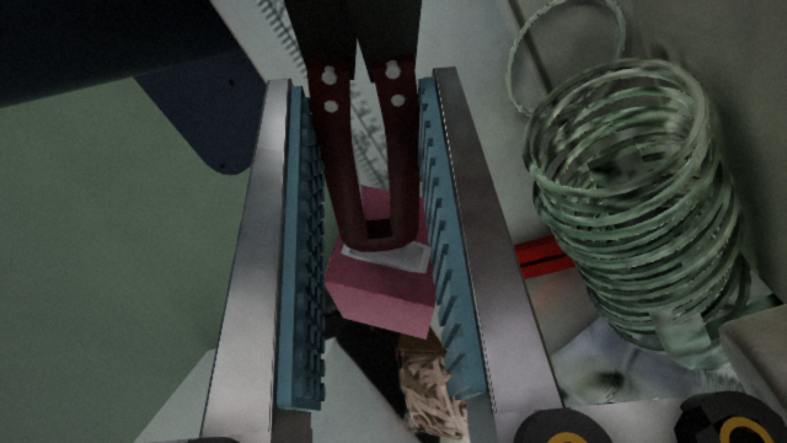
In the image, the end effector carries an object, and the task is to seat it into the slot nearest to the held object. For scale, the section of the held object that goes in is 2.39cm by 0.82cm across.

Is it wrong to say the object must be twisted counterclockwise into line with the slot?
Yes
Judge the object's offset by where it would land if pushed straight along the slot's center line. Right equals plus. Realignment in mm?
1.5 mm
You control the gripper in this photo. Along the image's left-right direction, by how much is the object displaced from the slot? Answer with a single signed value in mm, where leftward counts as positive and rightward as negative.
+1.5 mm
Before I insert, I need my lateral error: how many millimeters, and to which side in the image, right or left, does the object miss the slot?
1.5 mm, left
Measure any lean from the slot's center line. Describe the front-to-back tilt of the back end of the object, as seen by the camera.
Leaning away from the camera
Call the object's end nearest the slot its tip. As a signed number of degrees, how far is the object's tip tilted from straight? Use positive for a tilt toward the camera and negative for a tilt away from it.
+8°
